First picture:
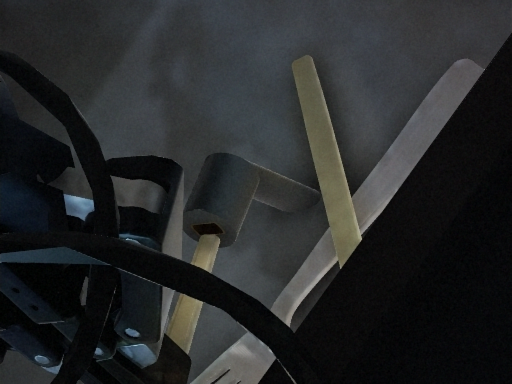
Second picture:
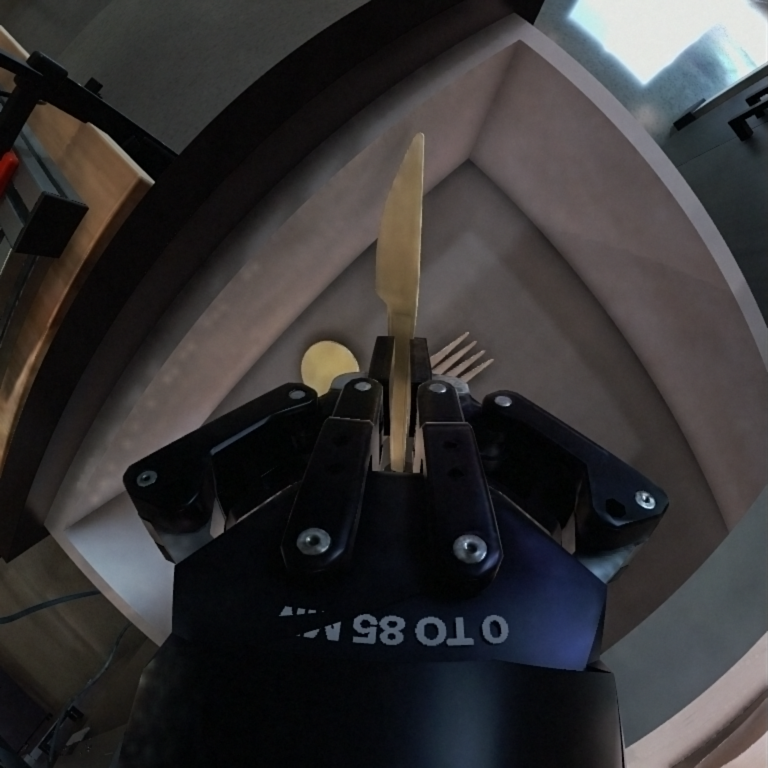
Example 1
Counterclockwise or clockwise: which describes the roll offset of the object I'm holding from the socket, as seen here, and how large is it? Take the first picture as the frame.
Clockwise, 16°.
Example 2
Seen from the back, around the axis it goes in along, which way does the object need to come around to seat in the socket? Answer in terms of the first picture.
Counterclockwise
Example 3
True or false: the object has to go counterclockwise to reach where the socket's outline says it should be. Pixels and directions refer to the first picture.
True.
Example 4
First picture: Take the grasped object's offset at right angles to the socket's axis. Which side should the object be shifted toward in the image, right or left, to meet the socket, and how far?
Left, 2 mm
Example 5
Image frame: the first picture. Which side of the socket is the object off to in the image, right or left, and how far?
Right, 2 mm
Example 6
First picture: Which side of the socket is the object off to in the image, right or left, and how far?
Right, 2 mm
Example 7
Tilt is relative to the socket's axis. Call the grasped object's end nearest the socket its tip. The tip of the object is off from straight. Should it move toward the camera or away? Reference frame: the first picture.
toward
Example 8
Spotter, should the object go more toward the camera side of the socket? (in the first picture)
No
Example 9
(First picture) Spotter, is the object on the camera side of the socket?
Yes
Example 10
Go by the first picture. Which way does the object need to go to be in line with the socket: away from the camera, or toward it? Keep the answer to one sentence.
It needs to go away from the camera.
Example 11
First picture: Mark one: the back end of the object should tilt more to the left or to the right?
left
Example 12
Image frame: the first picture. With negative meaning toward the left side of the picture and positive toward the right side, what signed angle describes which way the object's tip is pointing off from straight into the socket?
-3°
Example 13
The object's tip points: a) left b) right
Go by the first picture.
a
